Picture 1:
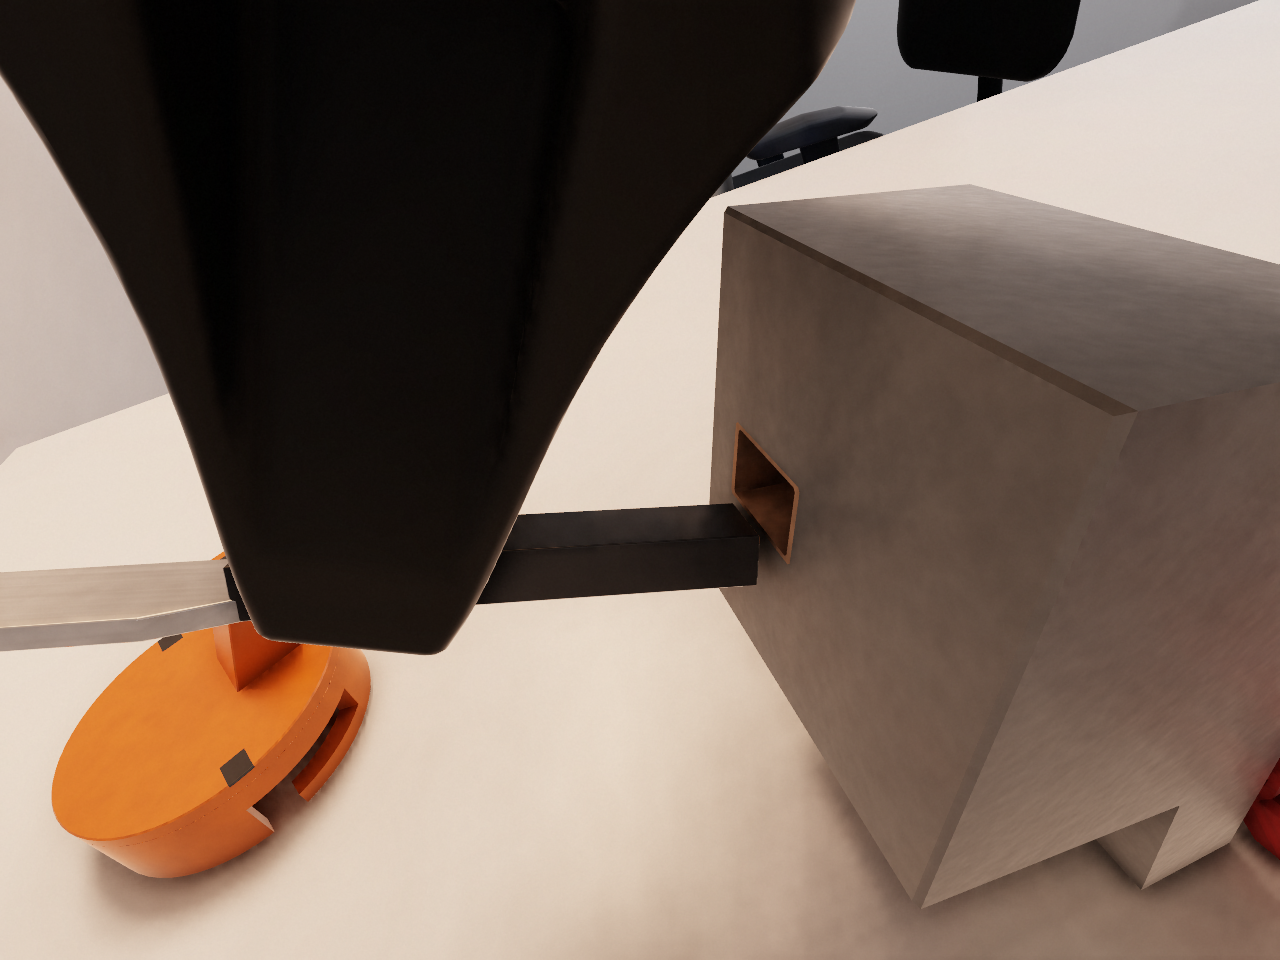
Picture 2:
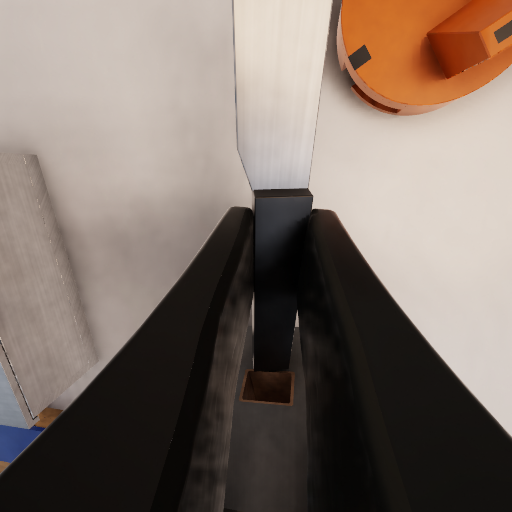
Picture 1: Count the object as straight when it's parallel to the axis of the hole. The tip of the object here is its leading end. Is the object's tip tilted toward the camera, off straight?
Yes.
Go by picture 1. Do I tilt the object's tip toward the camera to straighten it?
No.
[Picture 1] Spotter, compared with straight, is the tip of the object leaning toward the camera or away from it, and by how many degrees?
Toward the camera, 5.6°
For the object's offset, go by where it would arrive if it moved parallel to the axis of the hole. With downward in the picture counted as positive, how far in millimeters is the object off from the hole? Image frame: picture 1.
+6.1 mm
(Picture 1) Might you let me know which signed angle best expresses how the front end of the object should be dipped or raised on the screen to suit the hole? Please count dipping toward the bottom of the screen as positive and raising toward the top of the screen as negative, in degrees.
-8.7°
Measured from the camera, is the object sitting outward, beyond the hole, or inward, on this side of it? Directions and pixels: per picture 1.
Outward
